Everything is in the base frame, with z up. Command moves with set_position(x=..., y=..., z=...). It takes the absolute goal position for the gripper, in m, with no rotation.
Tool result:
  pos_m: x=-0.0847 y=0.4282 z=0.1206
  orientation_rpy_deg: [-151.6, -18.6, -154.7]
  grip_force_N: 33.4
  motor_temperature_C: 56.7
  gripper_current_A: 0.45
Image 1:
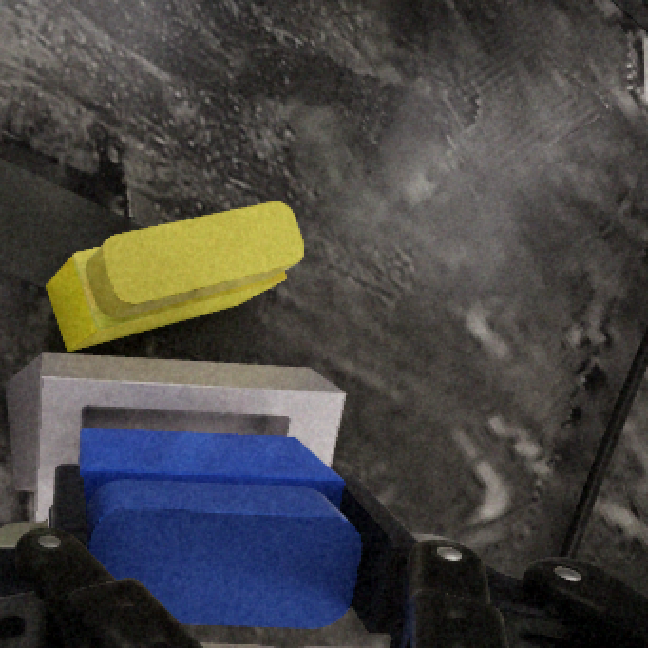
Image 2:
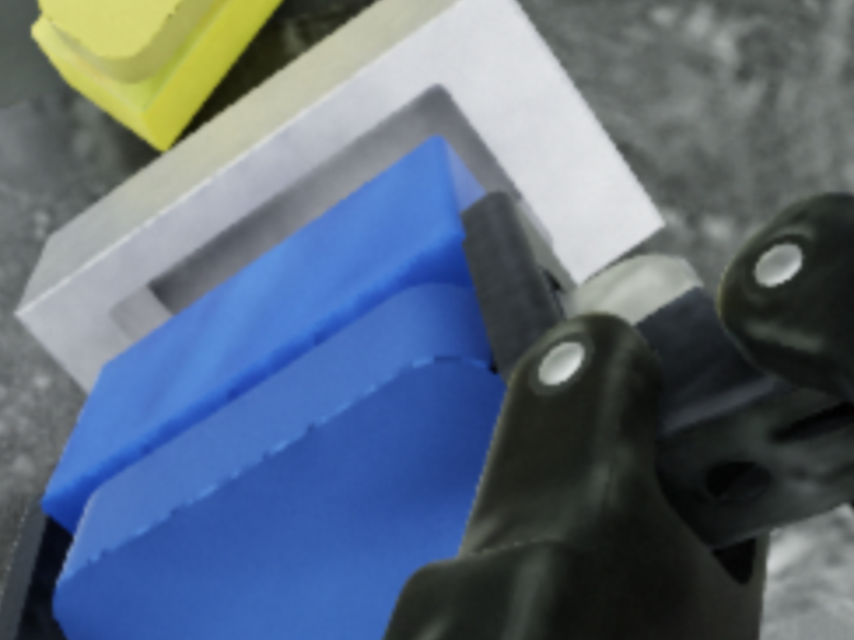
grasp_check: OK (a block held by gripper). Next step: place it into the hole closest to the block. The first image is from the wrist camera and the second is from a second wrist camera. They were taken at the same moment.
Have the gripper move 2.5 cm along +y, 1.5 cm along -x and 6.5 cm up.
set_position(x=-0.0997, y=0.4532, z=0.1856)
